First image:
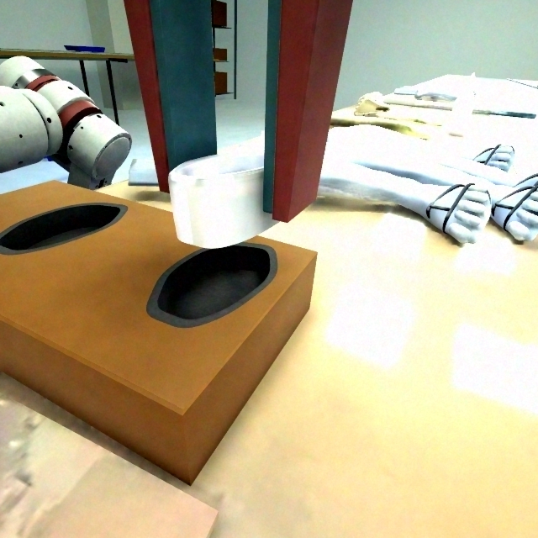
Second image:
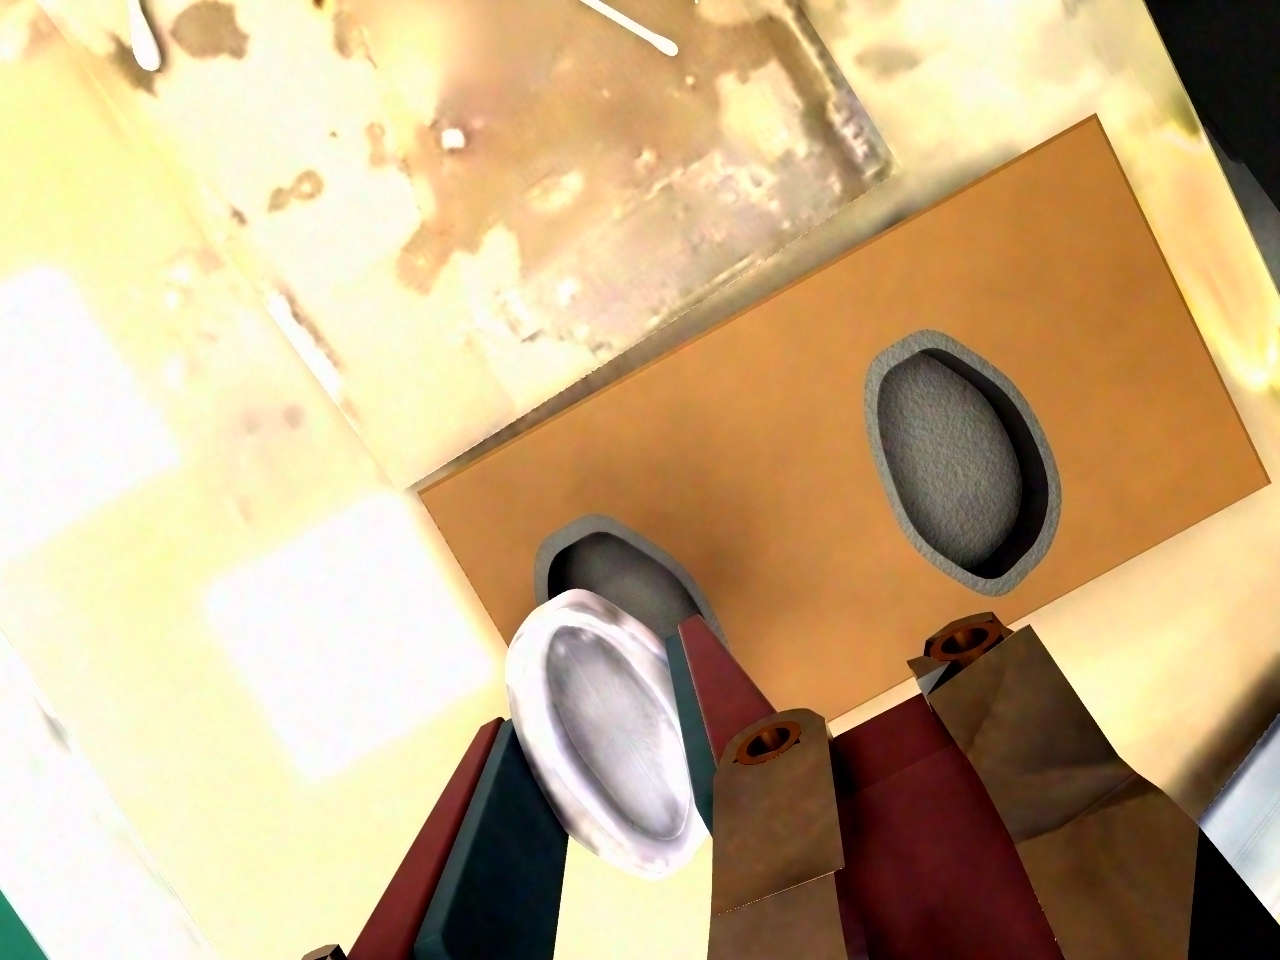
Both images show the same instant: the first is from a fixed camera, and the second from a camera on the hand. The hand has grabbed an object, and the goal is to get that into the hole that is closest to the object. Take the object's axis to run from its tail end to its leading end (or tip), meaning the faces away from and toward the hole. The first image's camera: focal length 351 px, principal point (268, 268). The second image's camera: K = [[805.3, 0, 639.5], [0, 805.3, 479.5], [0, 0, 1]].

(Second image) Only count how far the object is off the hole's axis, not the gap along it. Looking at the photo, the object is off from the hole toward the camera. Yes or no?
No
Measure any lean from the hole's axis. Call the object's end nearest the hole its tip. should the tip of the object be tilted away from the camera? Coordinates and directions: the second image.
no
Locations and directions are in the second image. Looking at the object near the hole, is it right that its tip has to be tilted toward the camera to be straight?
Yes
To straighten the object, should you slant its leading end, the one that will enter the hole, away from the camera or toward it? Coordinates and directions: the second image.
toward
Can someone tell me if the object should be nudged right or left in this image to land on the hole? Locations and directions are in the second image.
It should be nudged right.
